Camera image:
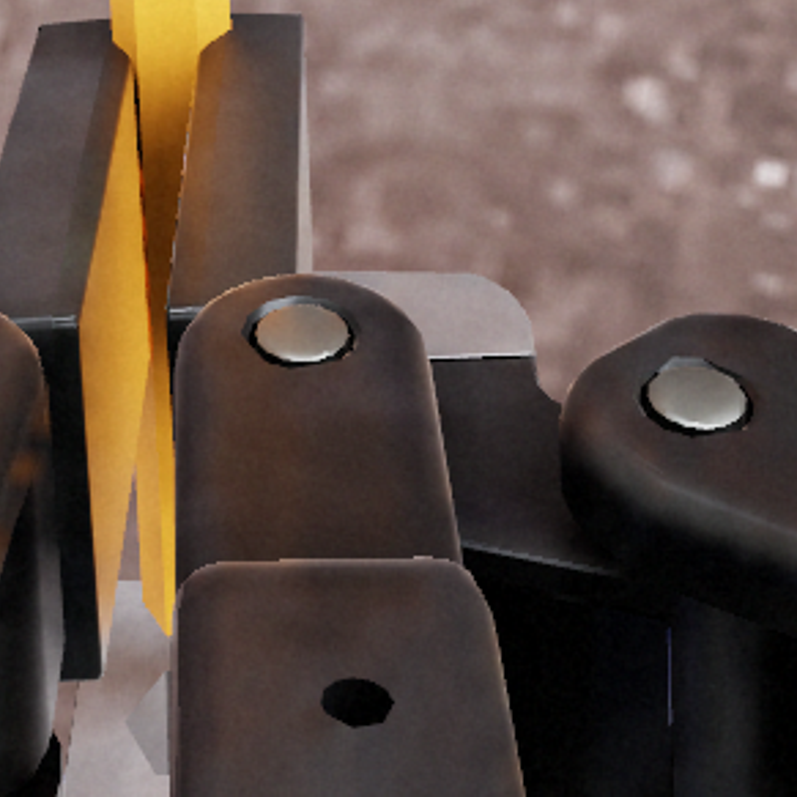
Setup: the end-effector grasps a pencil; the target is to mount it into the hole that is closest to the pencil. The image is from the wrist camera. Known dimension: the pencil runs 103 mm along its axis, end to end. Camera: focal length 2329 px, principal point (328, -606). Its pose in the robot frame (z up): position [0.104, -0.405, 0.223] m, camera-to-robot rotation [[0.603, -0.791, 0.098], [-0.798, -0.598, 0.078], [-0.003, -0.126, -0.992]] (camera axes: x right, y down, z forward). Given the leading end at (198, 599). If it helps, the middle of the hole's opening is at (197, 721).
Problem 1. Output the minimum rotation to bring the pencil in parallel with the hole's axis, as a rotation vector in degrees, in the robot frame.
[1, -1, -1]
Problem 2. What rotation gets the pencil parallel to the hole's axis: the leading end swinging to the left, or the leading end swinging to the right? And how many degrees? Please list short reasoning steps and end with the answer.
Leading end at (198, 599)
30 mm back along its center line: (179, 210)
If it were straight, that would be at (189, 217)
The difference has a component of 9.3 px to the left
At about 15.08 px/mm, that's 9.3 / 15.08 = 0.6 mm
Its back end leans asin(0.6 / 30) = 1° that way, so its leading end points to the right
Final answer: 1° left
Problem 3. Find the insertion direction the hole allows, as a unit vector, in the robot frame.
[-0.74, -0.57, -0.36]
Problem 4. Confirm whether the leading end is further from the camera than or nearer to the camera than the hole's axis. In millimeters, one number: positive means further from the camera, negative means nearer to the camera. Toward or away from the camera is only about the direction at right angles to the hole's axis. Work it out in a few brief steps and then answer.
Leading end at (198, 599), hole at (197, 721)
Gap along the axis ≈ 6.2 mm
Pushed straight in, it lands at (200, 675)
Its miss has a component of 46.0 px further from the camera
Scale that way ≈ 11.3 px/mm
Offset = 46.0 / 11.3 = 4.1 mm
Final answer: 4.1
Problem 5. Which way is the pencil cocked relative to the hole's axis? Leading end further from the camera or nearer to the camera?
Nearer
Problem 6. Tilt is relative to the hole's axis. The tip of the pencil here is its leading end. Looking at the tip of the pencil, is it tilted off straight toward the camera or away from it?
Toward
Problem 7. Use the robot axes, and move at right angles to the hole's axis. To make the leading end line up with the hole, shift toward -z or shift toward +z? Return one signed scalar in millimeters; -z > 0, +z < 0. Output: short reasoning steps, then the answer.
Move to the right ≈ -0.3 mm, along [0.63, -0.78, -0.07]
Move further from the camera ≈ -4.1 mm, along [0.24, 0.28, -0.93]
z: -0.3 × -0.07 + -4.1 × -0.93 = 3.8 mm
Final answer: -3.8
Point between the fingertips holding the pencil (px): (180, 157)
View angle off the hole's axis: 46°
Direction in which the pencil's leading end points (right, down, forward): [0.03, 0.98, 0.21]
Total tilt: 2°
